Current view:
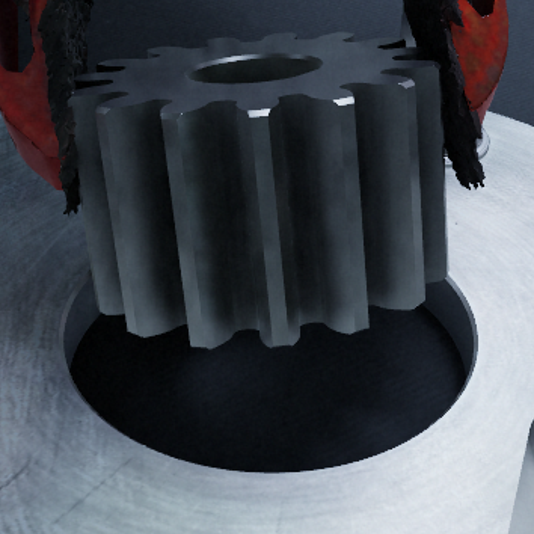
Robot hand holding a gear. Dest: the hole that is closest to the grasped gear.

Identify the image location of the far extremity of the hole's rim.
(275, 209)
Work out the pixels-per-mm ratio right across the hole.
8.0
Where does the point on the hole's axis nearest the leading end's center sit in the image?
(274, 271)
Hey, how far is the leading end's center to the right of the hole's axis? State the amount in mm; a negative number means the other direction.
0.0
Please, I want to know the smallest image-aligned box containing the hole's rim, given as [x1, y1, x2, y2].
[63, 209, 474, 469]
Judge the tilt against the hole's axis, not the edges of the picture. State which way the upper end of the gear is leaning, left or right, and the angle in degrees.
Left, 7 degrees
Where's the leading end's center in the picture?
(274, 273)
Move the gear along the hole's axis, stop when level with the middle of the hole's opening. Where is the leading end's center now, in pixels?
(272, 323)
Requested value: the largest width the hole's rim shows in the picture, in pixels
411
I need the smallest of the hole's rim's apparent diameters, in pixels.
258
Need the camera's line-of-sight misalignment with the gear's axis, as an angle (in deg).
68
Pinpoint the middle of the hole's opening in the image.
(272, 321)
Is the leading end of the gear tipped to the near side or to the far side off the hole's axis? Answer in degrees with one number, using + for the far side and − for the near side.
-14
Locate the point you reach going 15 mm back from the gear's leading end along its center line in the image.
(262, 154)
